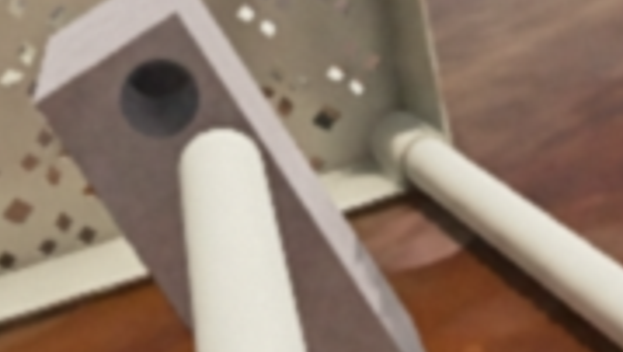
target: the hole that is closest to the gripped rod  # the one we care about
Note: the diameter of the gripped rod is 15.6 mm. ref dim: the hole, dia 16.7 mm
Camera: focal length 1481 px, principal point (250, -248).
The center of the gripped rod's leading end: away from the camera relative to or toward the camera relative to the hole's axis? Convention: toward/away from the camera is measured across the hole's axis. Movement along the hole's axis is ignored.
Away
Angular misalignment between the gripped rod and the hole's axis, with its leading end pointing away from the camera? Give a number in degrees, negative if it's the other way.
-5
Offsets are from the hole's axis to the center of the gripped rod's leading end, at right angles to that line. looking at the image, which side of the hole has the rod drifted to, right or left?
right
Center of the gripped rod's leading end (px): (220, 168)
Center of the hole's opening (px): (159, 98)
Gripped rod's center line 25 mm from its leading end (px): (231, 231)
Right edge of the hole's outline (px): (199, 95)
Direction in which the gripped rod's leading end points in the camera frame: [-0.09, -0.16, 0.98]
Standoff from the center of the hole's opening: 34.7 mm
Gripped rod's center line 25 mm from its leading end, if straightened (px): (227, 220)
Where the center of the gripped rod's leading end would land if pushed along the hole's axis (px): (212, 110)
